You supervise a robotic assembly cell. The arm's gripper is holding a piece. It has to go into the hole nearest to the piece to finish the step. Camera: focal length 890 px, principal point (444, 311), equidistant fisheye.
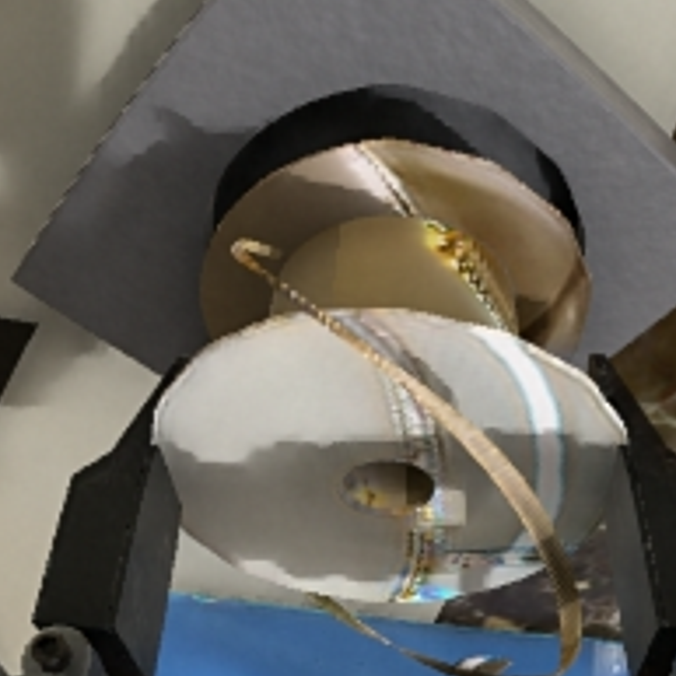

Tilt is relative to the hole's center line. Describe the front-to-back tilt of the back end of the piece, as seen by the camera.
Leaning away from the camera
